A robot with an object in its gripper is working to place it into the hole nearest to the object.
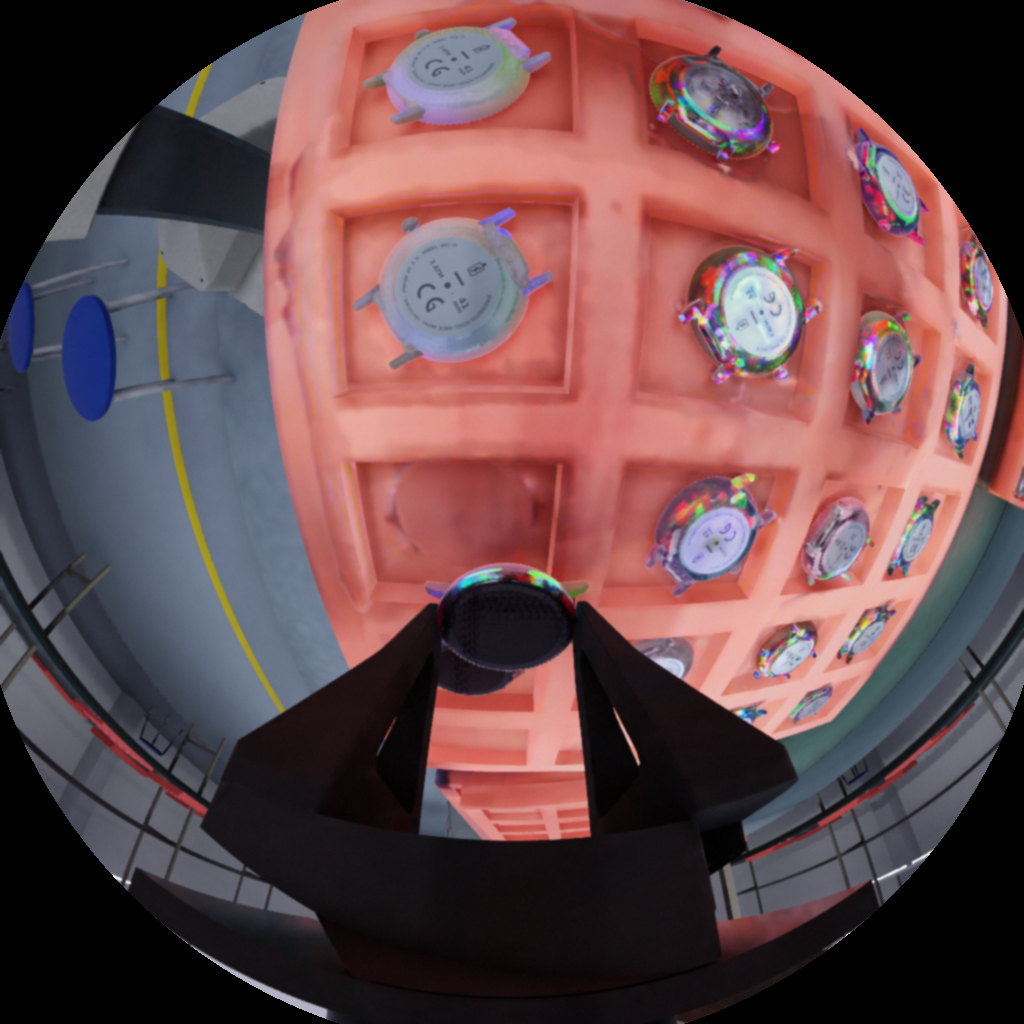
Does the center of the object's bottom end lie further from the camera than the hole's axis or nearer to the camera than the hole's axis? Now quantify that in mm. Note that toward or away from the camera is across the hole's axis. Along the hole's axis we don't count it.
Further, 14.2 mm
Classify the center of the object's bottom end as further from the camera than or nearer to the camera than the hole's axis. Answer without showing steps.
Further
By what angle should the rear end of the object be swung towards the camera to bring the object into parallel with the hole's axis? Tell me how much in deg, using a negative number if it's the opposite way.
-1
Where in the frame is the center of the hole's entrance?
x=449, y=542
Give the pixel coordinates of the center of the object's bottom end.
x=507, y=607
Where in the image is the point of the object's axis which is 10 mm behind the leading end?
x=506, y=629
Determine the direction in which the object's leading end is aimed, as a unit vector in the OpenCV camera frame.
[0.02, -0.46, 0.89]
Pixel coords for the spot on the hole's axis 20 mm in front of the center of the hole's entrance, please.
x=438, y=581
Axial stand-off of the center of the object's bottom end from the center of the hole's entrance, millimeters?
10.9 mm
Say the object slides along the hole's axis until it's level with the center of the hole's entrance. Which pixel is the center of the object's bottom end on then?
x=508, y=585
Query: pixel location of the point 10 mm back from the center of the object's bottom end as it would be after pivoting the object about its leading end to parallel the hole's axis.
x=506, y=629
